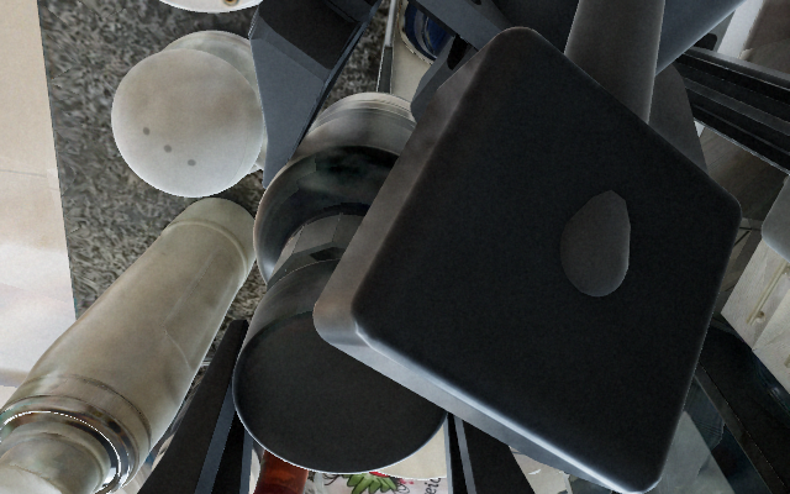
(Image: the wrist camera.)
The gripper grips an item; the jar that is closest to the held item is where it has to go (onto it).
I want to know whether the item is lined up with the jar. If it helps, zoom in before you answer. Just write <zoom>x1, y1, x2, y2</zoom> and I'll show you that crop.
<zoom>180, 154, 520, 494</zoom>
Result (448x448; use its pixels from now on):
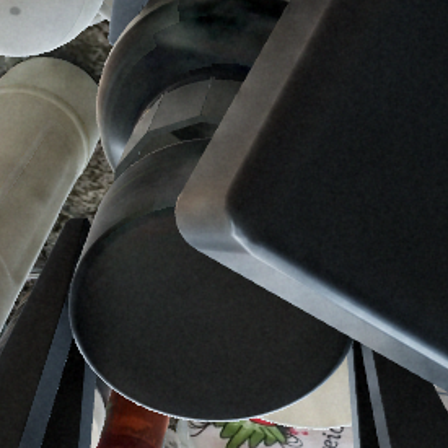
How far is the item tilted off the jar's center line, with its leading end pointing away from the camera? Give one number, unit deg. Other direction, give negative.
+1
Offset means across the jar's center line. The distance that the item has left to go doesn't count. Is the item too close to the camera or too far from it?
Too far
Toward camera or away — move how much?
1 mm toward the camera.
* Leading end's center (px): (221, 246)
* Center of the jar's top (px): (216, 210)
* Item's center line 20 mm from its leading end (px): (216, 323)
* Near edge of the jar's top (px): (231, 118)
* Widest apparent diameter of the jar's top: 210 px
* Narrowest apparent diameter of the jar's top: 170 px
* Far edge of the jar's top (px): (202, 290)
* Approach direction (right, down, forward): [0.03, -0.47, 0.88]
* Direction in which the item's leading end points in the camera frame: [-0.03, -0.46, 0.89]
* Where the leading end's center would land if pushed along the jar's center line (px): (226, 218)
